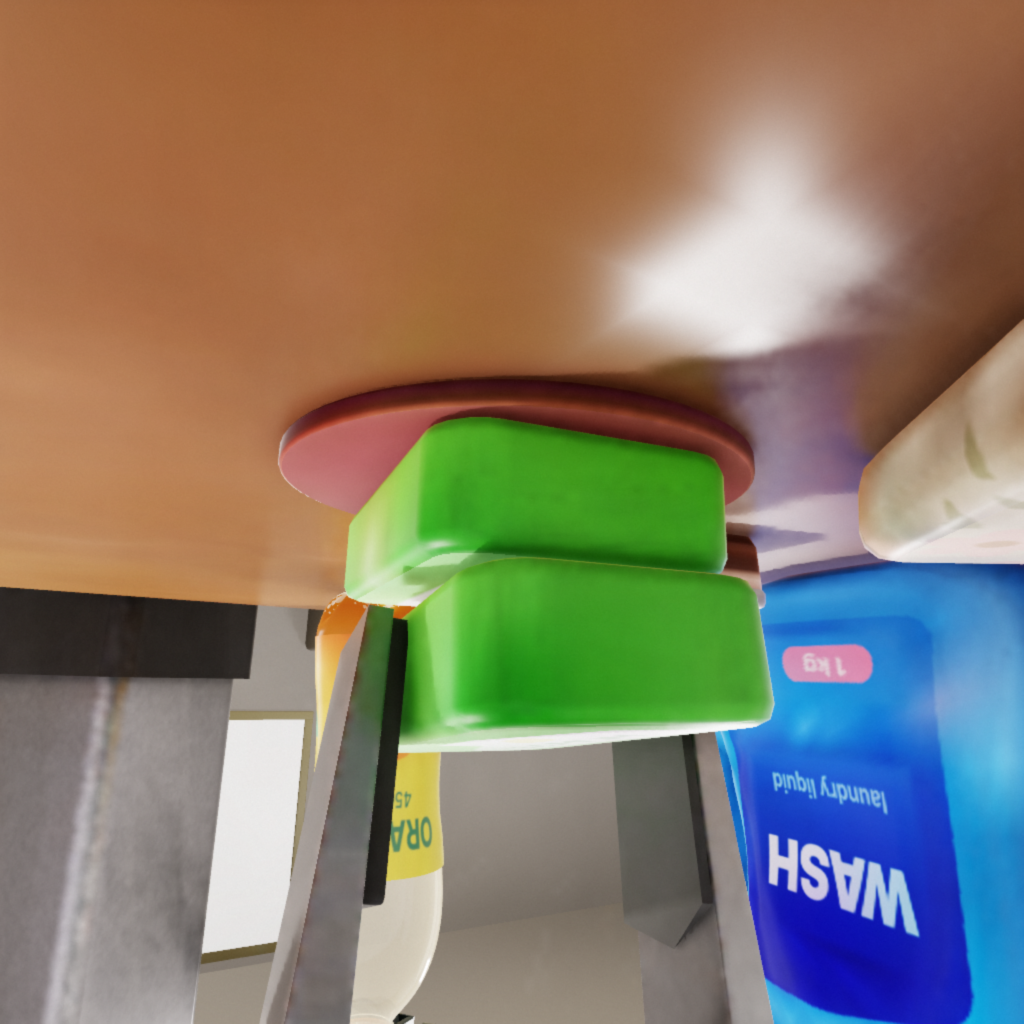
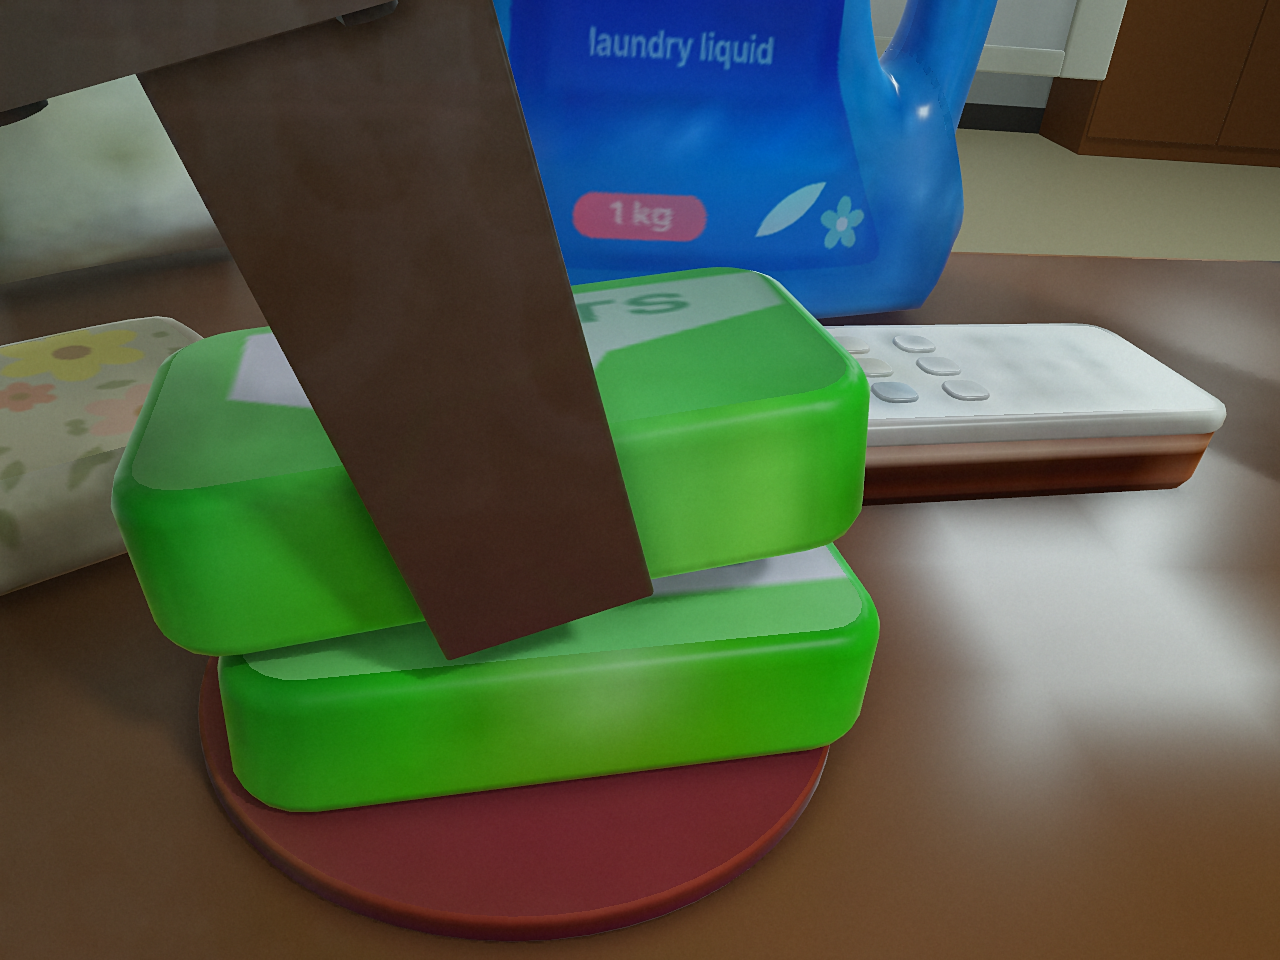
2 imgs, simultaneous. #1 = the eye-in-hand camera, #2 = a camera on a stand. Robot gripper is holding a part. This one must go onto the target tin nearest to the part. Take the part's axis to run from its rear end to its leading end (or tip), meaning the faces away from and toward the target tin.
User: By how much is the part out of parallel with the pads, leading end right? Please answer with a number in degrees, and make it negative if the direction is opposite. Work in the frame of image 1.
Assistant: -7
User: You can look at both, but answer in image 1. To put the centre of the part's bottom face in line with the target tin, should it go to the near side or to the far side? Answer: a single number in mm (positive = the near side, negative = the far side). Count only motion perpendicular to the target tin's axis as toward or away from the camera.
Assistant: -4.2
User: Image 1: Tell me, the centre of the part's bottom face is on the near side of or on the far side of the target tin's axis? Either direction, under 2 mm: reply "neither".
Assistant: Near side
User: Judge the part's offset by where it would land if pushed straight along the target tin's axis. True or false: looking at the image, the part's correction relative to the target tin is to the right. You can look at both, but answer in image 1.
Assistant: False
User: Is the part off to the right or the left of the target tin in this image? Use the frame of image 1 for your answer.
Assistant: The right
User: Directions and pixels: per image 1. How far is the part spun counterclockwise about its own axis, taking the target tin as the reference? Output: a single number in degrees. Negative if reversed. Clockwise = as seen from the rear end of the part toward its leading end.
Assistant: -1
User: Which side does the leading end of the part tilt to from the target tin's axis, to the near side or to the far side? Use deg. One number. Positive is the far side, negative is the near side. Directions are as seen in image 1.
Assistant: 7
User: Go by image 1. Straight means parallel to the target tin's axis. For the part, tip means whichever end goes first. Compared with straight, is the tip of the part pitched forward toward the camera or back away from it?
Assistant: The tip is pitched back away from the camera.
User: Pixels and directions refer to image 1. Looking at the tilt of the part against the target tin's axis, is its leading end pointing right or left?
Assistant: Left
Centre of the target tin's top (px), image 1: (502, 591)
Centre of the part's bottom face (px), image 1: (519, 623)
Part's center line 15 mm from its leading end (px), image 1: (522, 704)
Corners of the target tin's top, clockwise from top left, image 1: (339, 602), (435, 544), (750, 575), (534, 615)
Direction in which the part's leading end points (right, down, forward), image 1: [-0.03, -0.94, 0.35]
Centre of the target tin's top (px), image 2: (551, 545)
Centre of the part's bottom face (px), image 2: (514, 502)
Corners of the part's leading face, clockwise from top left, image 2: (208, 467), (758, 382), (881, 544), (153, 678)
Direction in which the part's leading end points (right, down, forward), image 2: [0.05, 0.85, 0.52]
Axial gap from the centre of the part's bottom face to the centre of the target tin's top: 6.5 mm
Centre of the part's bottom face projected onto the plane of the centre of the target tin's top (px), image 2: (513, 541)
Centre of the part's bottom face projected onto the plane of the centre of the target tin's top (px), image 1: (519, 589)
